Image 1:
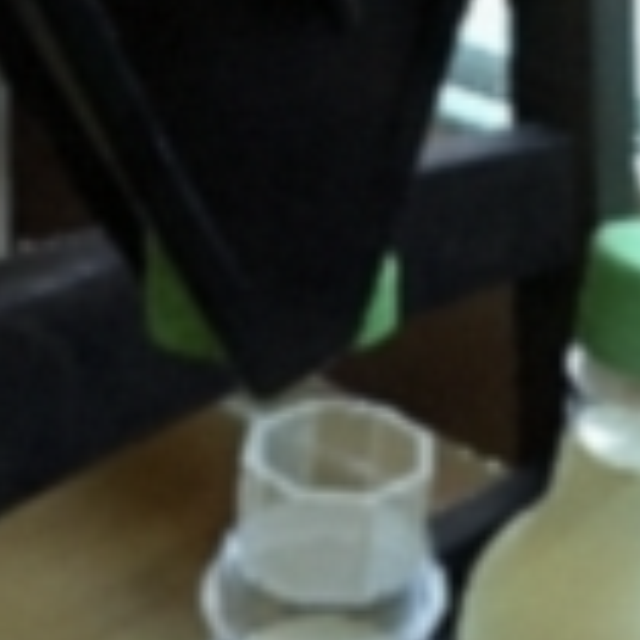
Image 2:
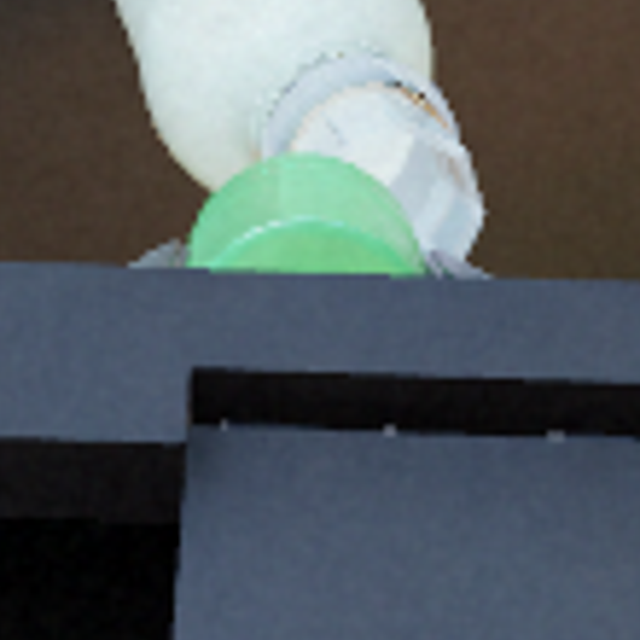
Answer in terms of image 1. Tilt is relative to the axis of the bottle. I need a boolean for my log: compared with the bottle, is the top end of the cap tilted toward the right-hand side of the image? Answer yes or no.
no
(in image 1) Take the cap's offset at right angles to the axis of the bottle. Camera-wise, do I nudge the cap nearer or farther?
nearer
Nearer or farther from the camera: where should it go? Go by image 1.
nearer
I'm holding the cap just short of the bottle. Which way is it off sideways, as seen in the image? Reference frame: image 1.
Left.
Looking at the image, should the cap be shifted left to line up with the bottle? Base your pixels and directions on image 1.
No
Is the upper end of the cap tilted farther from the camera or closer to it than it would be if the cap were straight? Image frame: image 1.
farther
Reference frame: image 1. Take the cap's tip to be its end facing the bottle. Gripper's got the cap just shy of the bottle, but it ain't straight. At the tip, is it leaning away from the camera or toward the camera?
Toward
